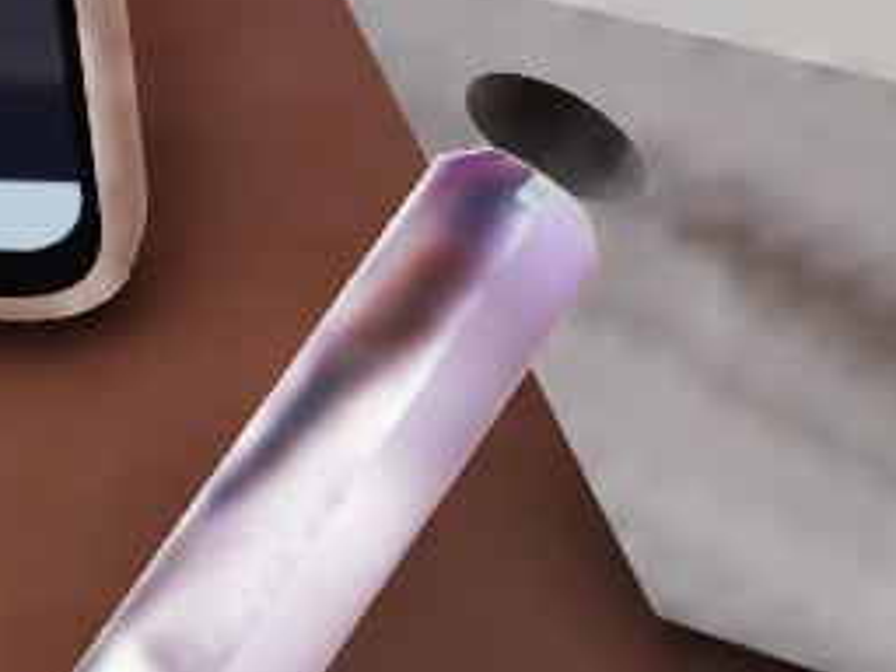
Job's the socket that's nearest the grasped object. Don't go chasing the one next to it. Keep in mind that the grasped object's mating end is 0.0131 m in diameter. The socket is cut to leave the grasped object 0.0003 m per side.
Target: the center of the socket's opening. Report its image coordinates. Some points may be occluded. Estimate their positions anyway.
(555, 138)
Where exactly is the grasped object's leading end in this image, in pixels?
(538, 181)
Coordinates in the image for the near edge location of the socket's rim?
(579, 97)
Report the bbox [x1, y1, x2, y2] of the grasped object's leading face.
[470, 134, 606, 228]
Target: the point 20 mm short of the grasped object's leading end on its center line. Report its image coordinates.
(367, 429)
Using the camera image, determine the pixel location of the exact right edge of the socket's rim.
(644, 190)
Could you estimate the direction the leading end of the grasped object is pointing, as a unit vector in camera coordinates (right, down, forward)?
[0.57, -0.82, 0.07]
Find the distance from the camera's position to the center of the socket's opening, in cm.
22.5 cm
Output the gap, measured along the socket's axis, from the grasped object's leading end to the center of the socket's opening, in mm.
4.3 mm
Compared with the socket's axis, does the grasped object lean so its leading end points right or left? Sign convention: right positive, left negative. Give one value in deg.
4
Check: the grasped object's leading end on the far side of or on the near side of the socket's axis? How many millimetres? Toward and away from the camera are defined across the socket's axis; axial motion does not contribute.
near side, 1.7 mm
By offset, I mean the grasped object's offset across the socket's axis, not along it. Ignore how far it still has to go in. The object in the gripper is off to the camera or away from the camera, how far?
To the camera, 1.7 mm.
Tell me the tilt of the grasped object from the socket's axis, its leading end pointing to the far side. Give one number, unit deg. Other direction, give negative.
-18
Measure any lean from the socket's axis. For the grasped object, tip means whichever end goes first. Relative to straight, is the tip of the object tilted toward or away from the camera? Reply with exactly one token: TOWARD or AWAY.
TOWARD
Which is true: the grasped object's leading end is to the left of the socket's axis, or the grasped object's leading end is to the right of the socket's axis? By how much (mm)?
right, 0.5 mm
